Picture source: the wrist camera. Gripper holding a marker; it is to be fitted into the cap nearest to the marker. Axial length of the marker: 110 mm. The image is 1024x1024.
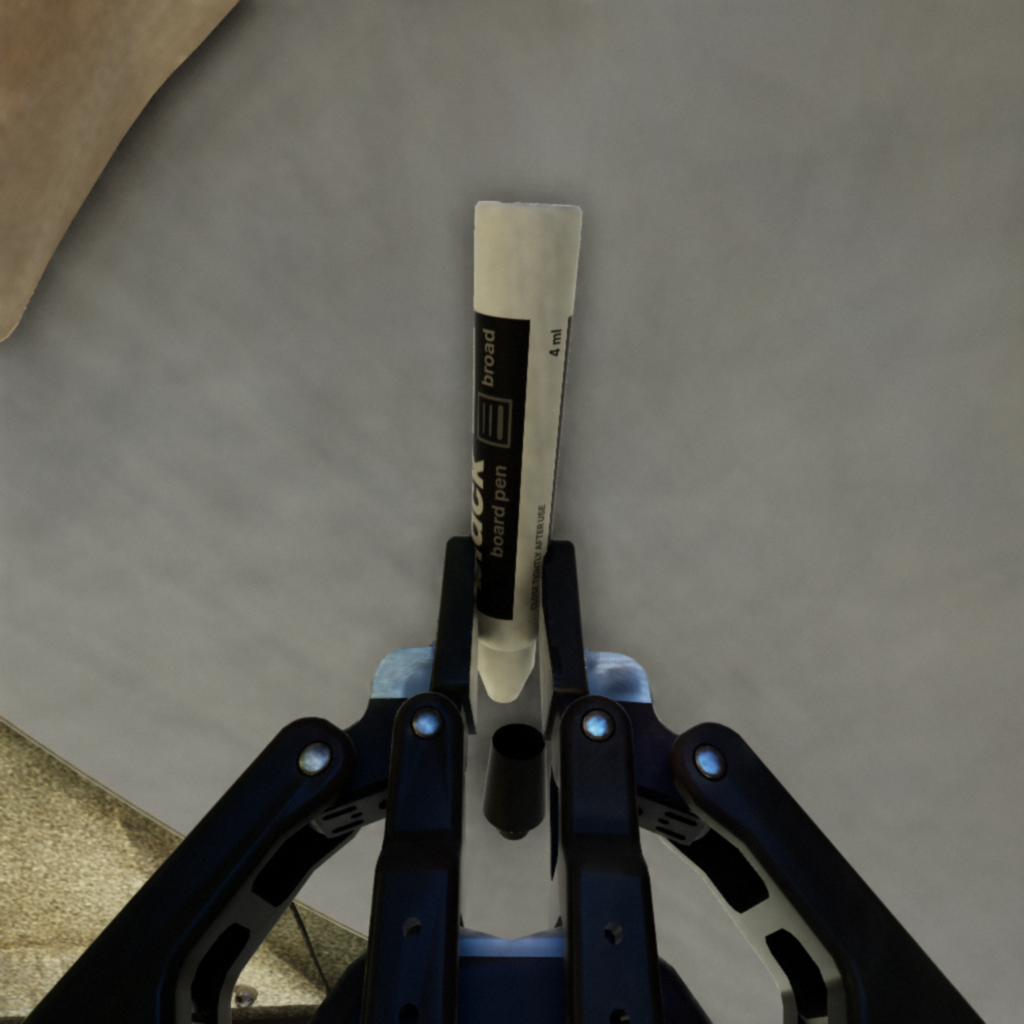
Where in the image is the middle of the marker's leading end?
(503, 691)

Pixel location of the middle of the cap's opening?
(518, 742)

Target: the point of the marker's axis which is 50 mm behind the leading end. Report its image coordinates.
(512, 514)

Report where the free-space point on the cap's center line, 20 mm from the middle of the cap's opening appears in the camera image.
(522, 680)

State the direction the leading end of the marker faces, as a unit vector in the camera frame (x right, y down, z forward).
[-0.05, 0.89, 0.46]

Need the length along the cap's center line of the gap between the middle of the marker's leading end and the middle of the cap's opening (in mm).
21.2 mm

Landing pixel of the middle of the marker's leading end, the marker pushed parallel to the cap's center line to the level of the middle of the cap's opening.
(499, 759)

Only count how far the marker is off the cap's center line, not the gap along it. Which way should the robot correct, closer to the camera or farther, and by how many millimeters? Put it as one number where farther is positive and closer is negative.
+7.0 mm

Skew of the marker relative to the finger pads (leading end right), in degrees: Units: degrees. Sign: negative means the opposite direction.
-1

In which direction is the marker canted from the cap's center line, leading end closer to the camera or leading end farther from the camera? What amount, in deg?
farther, 7°

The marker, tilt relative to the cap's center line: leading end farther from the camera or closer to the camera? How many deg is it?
farther, 7°
